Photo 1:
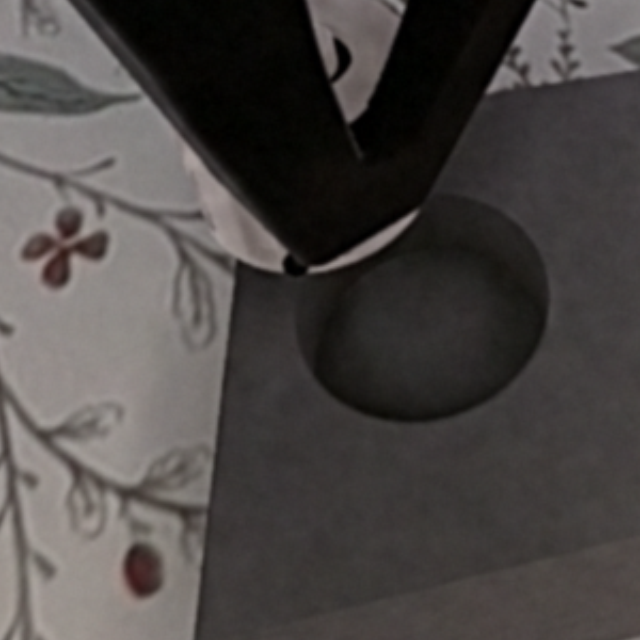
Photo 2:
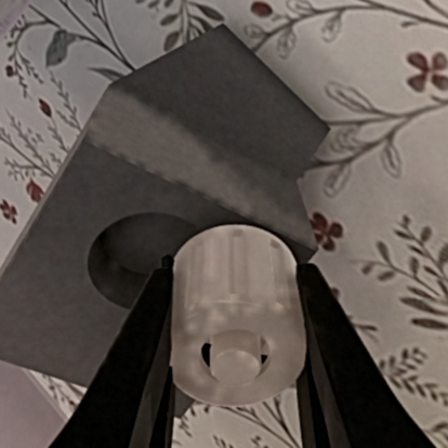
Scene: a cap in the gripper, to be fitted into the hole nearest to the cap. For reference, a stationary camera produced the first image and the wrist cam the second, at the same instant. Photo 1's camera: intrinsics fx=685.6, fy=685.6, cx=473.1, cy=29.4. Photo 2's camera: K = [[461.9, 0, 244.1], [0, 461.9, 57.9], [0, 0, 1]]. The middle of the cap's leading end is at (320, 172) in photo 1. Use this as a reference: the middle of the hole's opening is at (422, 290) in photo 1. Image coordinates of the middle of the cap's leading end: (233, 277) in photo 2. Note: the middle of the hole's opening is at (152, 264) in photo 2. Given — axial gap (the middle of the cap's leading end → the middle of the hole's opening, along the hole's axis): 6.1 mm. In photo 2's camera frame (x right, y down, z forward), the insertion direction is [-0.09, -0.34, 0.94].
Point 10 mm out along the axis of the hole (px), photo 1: (414, 234)
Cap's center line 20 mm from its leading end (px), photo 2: (235, 363)
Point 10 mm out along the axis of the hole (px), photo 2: (147, 300)
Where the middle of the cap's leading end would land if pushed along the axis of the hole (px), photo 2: (232, 257)
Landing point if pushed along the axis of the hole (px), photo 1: (329, 204)
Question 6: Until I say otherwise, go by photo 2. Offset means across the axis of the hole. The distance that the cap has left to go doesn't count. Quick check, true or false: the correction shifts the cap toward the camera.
False
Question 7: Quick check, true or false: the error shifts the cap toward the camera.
True
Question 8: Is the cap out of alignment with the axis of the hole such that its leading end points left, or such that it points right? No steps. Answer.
Right
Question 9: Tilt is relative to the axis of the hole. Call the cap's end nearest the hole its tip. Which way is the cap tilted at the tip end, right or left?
Right
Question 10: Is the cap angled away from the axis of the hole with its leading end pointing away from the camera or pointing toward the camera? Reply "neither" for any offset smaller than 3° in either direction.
neither
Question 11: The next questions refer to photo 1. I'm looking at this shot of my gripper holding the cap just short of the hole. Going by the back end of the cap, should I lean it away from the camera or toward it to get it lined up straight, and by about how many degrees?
Away from the camera, 3.3°
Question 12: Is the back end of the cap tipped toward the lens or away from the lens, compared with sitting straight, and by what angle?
Toward the lens, 3.3°
